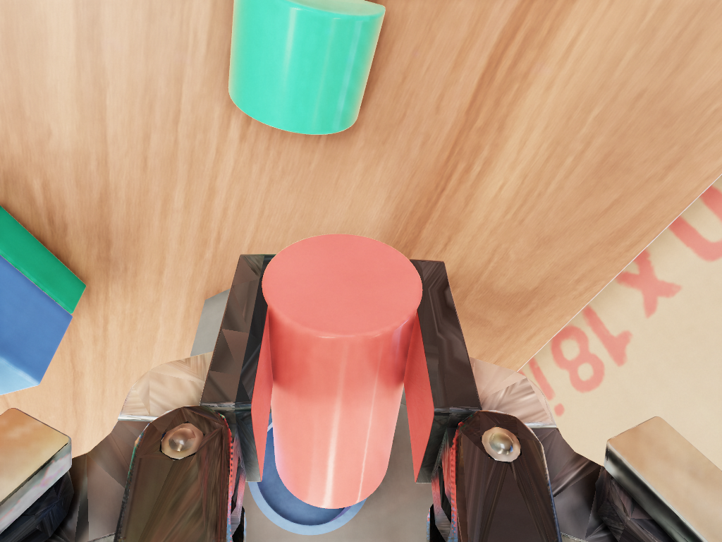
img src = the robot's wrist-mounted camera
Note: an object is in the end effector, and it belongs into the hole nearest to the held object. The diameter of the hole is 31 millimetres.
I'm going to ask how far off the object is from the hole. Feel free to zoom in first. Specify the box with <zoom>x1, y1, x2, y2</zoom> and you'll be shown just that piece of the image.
<zoom>190, 132, 600, 542</zoom>
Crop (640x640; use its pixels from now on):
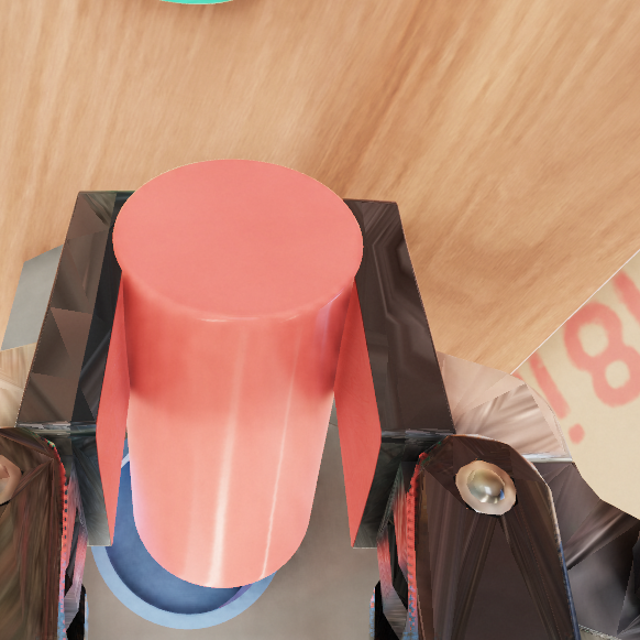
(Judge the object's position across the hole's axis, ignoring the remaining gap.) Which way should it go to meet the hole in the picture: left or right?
Left
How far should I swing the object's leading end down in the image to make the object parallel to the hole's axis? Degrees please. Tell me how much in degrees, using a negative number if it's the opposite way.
-19
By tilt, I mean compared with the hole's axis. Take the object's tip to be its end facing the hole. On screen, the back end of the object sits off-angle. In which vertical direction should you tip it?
Down
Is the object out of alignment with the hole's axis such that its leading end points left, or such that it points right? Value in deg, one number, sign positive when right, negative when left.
10
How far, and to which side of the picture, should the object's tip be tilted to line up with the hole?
10° to the left
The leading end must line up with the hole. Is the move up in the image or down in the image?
Down
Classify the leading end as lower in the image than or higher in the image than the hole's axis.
Higher
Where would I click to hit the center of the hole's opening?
(191,515)
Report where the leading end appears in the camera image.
(222,501)
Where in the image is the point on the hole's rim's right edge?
(276,519)
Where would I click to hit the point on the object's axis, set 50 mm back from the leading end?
(235,291)
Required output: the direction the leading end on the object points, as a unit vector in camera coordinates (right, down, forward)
[-0.07, 0.77, 0.63]
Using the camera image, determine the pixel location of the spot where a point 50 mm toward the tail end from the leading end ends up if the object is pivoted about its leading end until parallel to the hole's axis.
(314,416)
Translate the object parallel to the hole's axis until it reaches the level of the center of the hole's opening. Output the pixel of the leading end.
(214,509)
